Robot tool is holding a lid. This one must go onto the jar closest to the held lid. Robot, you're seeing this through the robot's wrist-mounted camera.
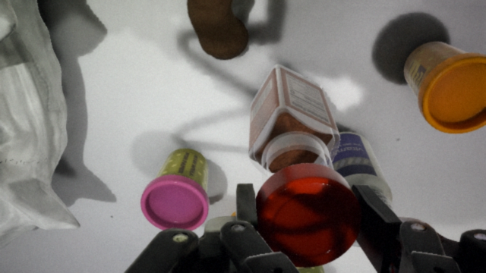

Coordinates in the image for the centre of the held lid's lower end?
[303, 207]
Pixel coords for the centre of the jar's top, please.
[297, 176]
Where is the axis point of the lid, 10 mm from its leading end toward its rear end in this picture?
[307, 220]
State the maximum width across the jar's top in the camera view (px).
72 px
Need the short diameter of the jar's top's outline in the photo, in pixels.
58 px
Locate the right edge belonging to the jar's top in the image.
[334, 171]
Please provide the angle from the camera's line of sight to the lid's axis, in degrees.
34°
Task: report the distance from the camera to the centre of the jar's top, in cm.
20.2 cm
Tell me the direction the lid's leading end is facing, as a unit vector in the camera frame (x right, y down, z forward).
[-0.04, -0.36, 0.93]
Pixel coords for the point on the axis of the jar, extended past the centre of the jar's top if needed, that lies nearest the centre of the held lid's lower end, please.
[304, 220]
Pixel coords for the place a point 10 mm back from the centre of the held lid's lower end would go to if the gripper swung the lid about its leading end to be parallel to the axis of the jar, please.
[305, 223]
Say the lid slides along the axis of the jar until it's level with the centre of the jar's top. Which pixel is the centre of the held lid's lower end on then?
[296, 165]
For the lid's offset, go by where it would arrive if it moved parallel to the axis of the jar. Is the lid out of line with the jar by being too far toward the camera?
Yes
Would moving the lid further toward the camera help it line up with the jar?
No
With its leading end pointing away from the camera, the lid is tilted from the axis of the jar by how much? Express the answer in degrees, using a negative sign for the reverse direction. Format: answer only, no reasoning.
8
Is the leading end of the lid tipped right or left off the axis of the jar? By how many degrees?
left, 6°
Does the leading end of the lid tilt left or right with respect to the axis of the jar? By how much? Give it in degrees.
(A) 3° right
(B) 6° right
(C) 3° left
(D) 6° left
D
